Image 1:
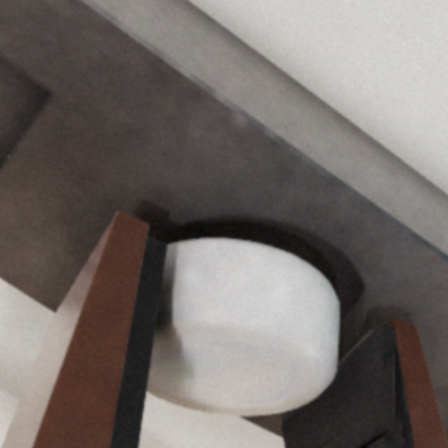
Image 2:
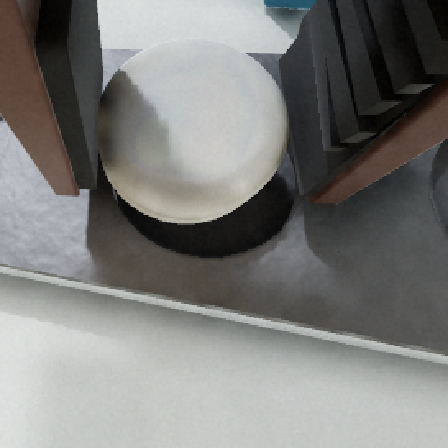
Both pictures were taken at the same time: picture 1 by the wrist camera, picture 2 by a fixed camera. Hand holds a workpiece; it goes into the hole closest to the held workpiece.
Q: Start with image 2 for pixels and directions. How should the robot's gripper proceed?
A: Tilt the workpiece's back end 6.4° to the left and 7.2° away from the viewer, pivoting on its leading end. Shift the workpiece 4.3 mm to the right and 2.5 mm toward the viewer. Then guide it straight in.
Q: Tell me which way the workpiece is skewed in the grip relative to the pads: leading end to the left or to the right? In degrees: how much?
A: 0.2° right
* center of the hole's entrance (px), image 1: (247, 305)
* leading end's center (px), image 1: (231, 302)
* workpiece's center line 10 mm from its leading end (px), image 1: (223, 361)
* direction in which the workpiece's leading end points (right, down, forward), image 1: [0.11, -0.60, 0.79]
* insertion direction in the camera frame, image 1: [0.13, -0.46, 0.88]
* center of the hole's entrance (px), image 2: (202, 164)
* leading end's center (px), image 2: (181, 142)
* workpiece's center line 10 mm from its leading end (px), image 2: (188, 122)
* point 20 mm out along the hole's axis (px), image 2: (210, 110)
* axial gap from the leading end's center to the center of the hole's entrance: 3.9 mm
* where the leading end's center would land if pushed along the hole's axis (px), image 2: (181, 151)
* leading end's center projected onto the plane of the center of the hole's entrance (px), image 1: (234, 283)
